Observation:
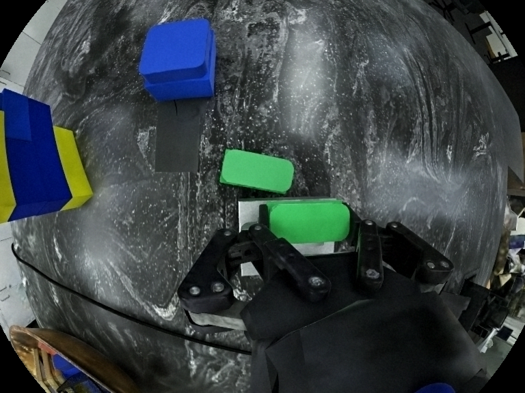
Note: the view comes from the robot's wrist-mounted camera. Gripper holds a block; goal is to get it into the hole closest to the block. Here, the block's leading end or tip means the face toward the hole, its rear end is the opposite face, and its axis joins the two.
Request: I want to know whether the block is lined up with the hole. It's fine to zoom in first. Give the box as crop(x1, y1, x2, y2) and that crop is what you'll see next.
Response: crop(220, 150, 350, 280)
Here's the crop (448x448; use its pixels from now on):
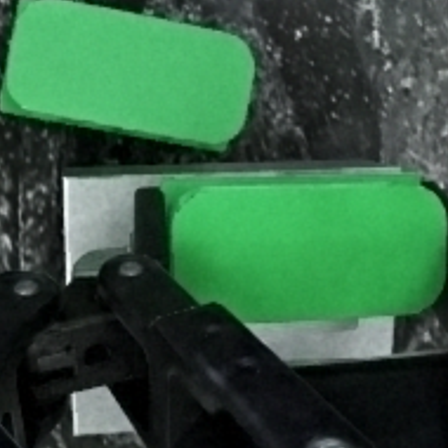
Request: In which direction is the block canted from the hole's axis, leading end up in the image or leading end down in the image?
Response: down
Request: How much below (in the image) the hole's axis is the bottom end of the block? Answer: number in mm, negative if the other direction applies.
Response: -14.4
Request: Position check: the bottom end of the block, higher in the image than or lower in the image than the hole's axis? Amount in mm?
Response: higher, 14.4 mm
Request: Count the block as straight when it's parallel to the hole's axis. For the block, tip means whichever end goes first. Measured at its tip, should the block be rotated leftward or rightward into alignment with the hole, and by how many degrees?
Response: Leftward, 8°
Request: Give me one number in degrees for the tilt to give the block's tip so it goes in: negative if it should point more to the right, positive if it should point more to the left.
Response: +8°
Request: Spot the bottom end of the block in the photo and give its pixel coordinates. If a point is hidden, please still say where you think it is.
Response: (282, 235)
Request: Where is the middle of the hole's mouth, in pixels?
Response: (252, 283)
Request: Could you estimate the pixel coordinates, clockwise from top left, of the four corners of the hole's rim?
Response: (132, 229), (363, 217), (358, 329), (135, 348)
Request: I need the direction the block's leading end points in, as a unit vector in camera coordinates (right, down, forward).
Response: [0.02, 0.00, 1.00]
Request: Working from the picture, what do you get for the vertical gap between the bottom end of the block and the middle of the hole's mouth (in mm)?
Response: 7.3 mm
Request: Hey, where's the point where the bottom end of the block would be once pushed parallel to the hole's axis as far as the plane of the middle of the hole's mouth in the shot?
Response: (273, 230)
